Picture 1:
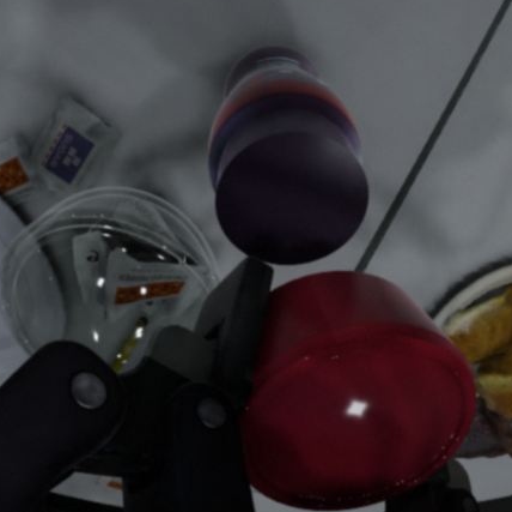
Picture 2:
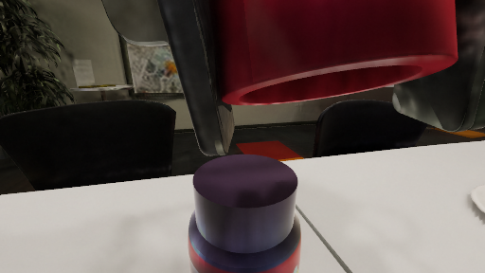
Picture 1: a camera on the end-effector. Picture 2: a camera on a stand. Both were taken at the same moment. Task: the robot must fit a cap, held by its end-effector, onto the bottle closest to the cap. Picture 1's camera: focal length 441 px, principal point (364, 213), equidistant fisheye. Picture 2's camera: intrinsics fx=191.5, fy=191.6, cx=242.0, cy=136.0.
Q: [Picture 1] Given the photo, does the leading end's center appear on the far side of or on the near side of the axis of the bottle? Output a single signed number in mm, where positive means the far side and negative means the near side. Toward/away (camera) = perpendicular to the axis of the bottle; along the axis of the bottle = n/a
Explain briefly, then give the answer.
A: Picture 1: leading end at (330, 363), bottle at (293, 204)
Picture 2: leading end at (317, 91), bottle at (245, 174)
Let g be the gap along the axis, d the offset away from picture 1's camera, and s the offset to the right in picture 1
s ≈ 0.7 mm
In picture 1 it looks 39.6 mm out along the axis: 0.52 g + 0.85 d - 0.01 s = 39.6
In picture 2 it looks 22.2 mm out along the axis: 0.87 g - 0.33 d + 0.35 s = 22.2
Solving: g = 34.8 mm, d = 25.3 mm
Final answer: 25.3

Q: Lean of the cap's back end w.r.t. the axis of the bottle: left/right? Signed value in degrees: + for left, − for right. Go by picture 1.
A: -5

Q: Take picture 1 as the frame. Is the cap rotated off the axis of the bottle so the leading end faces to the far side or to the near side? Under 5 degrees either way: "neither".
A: far side

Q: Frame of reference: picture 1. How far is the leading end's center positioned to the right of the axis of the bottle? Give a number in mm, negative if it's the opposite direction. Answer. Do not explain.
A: 0.7
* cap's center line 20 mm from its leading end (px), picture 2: (310, 14)
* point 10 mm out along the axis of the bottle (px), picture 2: (245, 151)
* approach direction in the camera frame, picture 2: [-0.01, 0.95, 0.31]
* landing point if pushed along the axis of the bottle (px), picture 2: (303, 200)
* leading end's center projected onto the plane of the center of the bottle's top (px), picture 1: (310, 274)

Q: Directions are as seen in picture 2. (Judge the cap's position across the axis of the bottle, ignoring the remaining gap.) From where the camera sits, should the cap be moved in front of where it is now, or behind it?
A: behind
